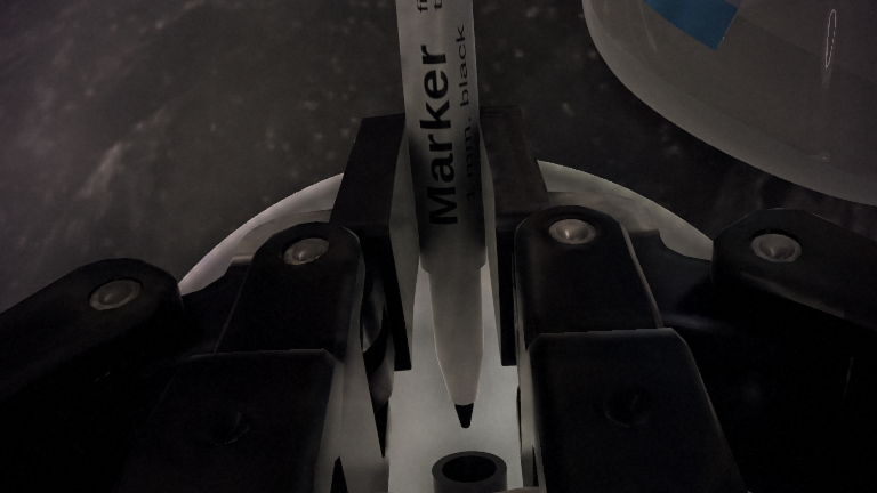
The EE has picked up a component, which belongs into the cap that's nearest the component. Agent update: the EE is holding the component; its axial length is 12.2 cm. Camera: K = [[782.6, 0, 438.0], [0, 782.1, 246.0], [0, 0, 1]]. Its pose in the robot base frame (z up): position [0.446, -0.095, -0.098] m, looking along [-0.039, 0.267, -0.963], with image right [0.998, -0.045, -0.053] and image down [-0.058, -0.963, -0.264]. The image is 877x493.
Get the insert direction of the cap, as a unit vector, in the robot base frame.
[0.00, -0.89, -0.46]
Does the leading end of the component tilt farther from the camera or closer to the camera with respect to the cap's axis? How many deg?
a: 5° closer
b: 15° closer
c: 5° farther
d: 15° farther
d
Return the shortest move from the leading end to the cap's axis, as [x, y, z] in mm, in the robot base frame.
[0.3, -4.5, 8.6]
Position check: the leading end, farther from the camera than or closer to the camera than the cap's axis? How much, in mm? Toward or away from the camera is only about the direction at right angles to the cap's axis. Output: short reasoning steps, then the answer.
Leading end at [465, 427], cap at [469, 468]
Gap along the axis ≈ 3.0 mm
Pushed straight in, it lands at [466, 443]
Its miss has a component of 25.7 px farther from the camera
Scale that way ≈ 2.66 px/mm
Offset = 25.7 / 2.66 = 9.7 mm
=> Farther, 9.7 mm
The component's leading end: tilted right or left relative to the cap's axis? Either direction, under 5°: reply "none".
none
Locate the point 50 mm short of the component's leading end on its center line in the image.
[446, 174]
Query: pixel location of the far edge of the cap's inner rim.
[468, 455]
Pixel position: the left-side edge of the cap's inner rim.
[441, 470]
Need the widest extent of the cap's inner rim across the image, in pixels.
54 px
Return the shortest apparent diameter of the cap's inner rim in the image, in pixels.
27 px
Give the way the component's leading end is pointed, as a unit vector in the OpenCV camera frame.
[0.07, 0.88, 0.46]
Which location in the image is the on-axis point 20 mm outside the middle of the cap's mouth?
[462, 358]
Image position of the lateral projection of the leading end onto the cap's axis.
[468, 452]
